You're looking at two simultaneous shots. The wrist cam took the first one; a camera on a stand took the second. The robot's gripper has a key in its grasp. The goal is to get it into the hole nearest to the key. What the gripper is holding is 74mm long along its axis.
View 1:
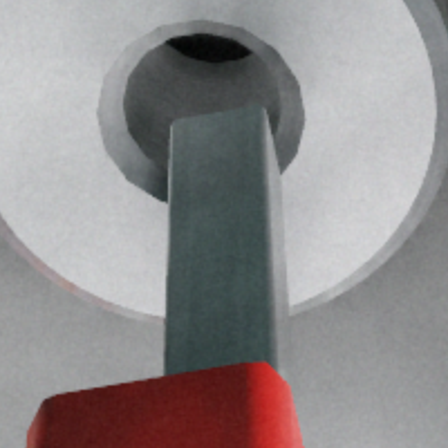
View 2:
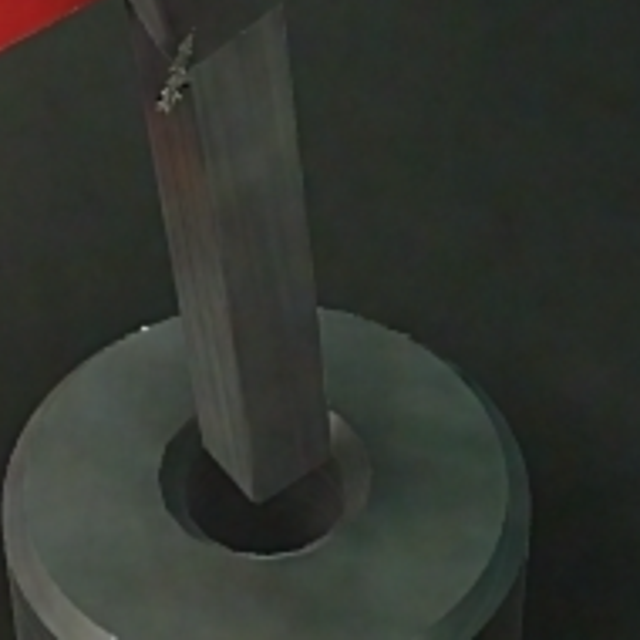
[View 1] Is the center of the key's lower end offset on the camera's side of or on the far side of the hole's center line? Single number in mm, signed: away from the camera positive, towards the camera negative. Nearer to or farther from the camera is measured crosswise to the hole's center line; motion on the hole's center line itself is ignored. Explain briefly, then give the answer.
View 1: leading end at (226, 149), hole at (201, 116)
View 2: leading end at (268, 452), hole at (265, 473)
Let g be the gap along the axis, d the offset away from view 1's camera, and s the offset to the right in view 1
s ≈ 2.4 mm
In view 1 it looks 2.5 mm out along the axis: 0.41 g + 0.91 d - 0.02 s = 2.5
In view 2 it looks 1.7 mm out along the axis: 0.66 g - 0.23 d - 0.72 s = 1.7
Solving: g = 5.3 mm, d = 0.4 mm
Final answer: 0.4
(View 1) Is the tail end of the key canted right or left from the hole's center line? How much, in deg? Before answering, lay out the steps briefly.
Leading end at (226, 149)
30 mm back along its center line: (230, 371)
If it were straight, that would be at (209, 333)
The difference has a component of 24.5 px right
At about 14.31 px/mm, that's 24.5 / 14.31 = 1.7 mm
Its tail end leans asin(1.7 / 30) = 3° that way, so its leading end points left
Final answer: Right, 3 deg
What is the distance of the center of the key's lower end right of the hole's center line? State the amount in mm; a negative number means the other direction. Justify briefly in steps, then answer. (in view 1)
Leading end at (226, 149), hole at (201, 116)
Gap along the axis ≈ 5.2 mm
Pushed straight in, it lands at (228, 123)
Its miss has a component of 28.0 px right
Scale that way ≈ 11.75 px/mm
Offset = 28.0 / 11.75 = 2.4 mm
Final answer: 2.4
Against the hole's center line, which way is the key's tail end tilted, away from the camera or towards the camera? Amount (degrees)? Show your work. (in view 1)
If it were straight, the key would be seen about 25° from end-on
It's seen about 31° from end-on
Its tail end leans 31 - 25 = 6° away from the camera, so its leading end points towards the camera
Final answer: Away, 6 deg
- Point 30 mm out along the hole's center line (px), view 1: (180, 288)
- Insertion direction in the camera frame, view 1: [0.00, -0.42, 0.91]
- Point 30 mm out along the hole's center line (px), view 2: (259, 201)
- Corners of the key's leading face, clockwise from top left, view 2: (200, 446), (280, 396), (338, 458), (257, 511)
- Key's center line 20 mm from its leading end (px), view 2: (245, 288)
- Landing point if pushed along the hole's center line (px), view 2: (269, 495)
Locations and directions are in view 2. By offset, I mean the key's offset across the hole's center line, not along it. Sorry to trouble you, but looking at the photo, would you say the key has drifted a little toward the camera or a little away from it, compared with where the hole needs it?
toward
